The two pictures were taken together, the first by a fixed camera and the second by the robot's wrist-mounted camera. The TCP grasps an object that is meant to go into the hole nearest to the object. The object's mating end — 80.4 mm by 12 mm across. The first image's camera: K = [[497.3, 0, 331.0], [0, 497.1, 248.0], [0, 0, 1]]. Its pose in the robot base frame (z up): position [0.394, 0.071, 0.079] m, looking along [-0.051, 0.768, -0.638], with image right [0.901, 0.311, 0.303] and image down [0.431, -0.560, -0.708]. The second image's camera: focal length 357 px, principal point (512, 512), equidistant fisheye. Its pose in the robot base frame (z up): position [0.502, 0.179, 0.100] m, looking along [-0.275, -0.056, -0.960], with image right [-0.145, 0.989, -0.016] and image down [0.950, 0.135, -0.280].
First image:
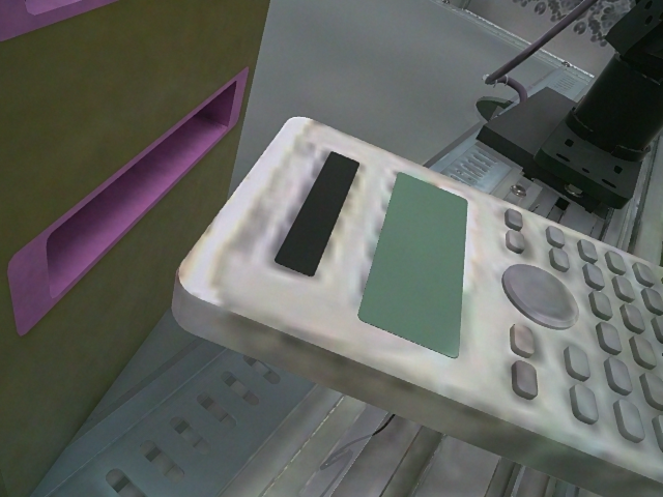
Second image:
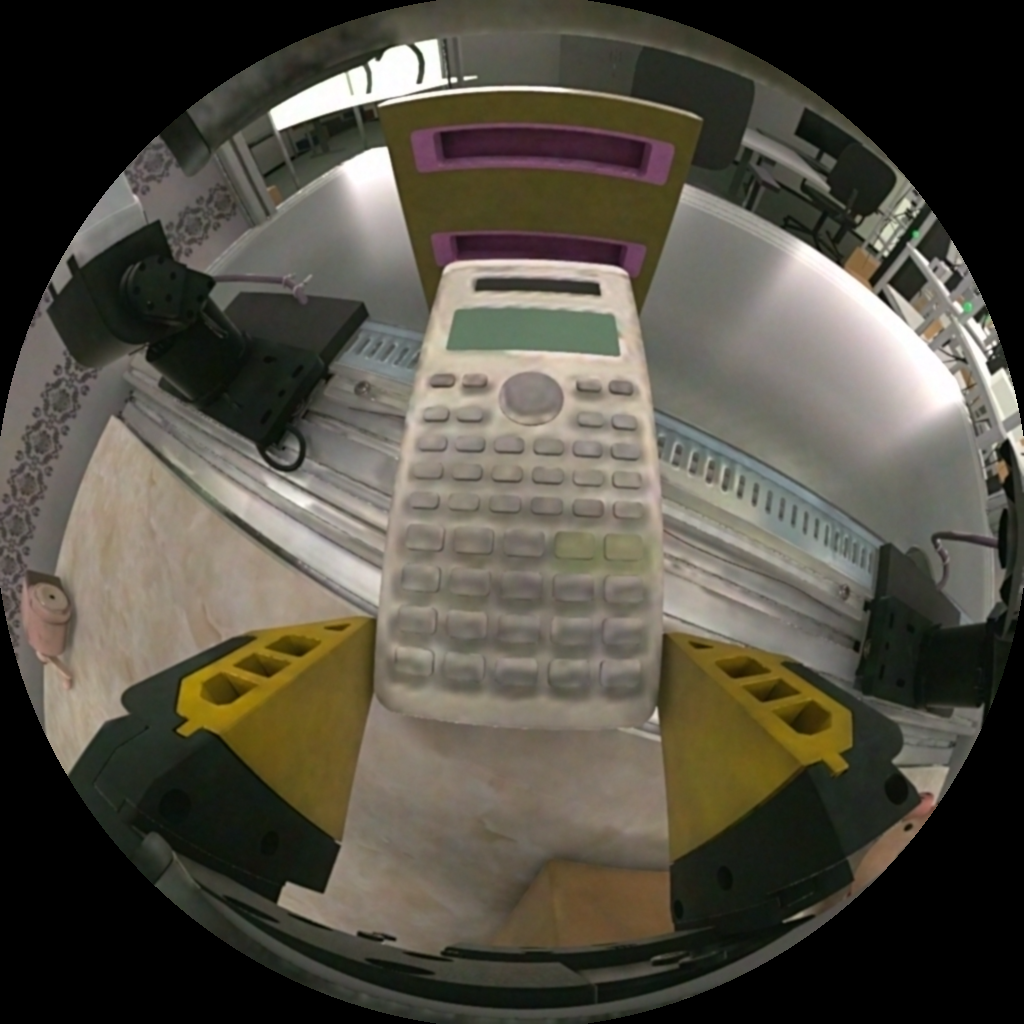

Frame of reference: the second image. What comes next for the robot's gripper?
It's lined up and straight, so slide it straight in.
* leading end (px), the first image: (240, 193)
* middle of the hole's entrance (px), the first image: (164, 166)
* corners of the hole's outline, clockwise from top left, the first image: (45, 237), (237, 78), (228, 128), (50, 302)
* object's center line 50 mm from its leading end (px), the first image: (423, 269)
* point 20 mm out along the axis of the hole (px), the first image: (237, 197)
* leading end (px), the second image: (536, 269)
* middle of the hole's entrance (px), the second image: (538, 249)
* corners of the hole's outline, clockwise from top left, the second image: (448, 235), (628, 245), (621, 272), (453, 263)
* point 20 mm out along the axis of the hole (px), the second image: (536, 271)
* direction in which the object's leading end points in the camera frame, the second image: [0.06, -0.96, 0.28]
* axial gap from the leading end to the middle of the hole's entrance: 20.5 mm
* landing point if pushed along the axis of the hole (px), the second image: (537, 247)
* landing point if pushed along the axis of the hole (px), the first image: (164, 161)
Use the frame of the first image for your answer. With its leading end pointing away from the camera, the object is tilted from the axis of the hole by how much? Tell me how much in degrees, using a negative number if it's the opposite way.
-1
